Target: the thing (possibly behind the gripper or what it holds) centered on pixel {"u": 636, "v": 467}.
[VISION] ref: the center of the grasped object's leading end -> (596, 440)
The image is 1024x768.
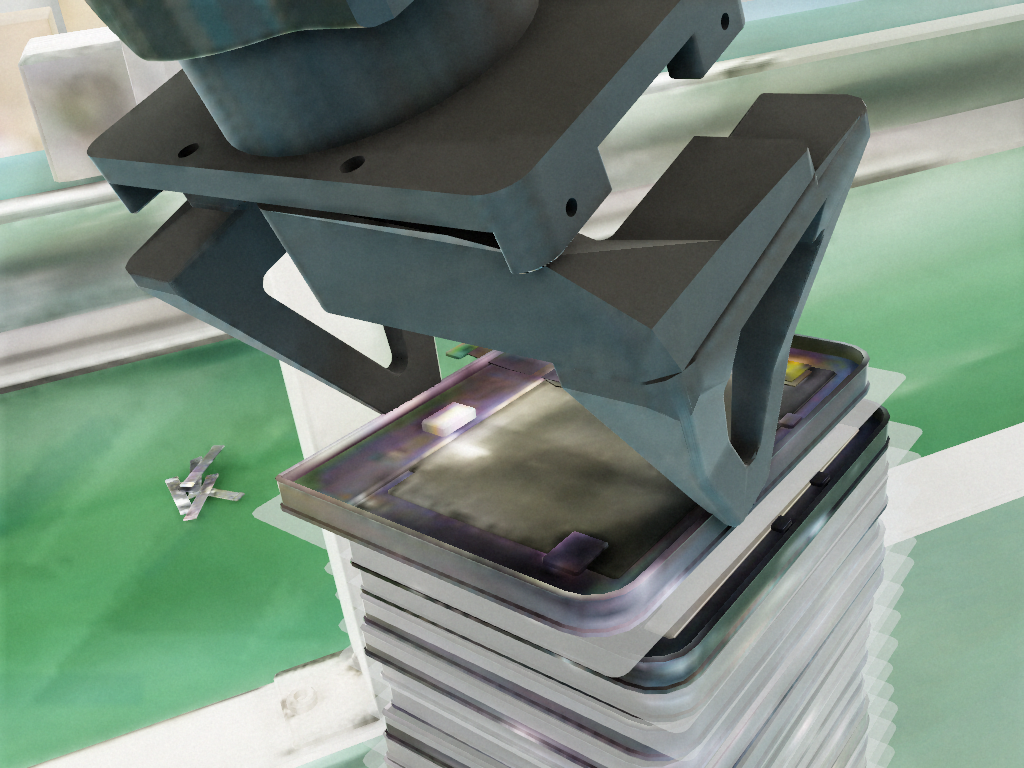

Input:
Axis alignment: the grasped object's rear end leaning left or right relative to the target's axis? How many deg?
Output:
0°
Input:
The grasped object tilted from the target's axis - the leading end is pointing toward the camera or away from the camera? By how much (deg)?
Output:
Toward, 1°
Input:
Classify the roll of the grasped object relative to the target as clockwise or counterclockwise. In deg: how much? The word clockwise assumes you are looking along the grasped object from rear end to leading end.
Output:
Clockwise, 1°
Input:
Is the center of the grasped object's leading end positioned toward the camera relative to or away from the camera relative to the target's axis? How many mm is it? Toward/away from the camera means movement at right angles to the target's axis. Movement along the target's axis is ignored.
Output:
Toward, 11.3 mm
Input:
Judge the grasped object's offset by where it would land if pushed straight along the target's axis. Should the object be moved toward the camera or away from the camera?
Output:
away from the camera
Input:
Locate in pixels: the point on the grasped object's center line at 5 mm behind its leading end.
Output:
(594, 422)
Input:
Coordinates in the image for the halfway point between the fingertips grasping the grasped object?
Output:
(566, 449)
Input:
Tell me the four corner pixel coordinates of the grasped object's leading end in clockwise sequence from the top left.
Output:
(246, 514), (583, 312), (909, 375), (619, 682)
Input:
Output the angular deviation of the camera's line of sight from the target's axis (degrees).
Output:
59°
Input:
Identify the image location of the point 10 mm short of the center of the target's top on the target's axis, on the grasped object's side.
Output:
(634, 432)
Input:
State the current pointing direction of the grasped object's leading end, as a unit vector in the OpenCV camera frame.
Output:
[0.11, 0.90, 0.43]
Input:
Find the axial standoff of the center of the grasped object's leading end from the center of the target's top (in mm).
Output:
14.9 mm
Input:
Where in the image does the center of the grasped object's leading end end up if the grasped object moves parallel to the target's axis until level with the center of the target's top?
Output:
(600, 493)
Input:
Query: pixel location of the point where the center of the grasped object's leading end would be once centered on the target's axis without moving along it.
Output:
(633, 415)
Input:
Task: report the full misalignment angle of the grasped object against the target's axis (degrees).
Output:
1°
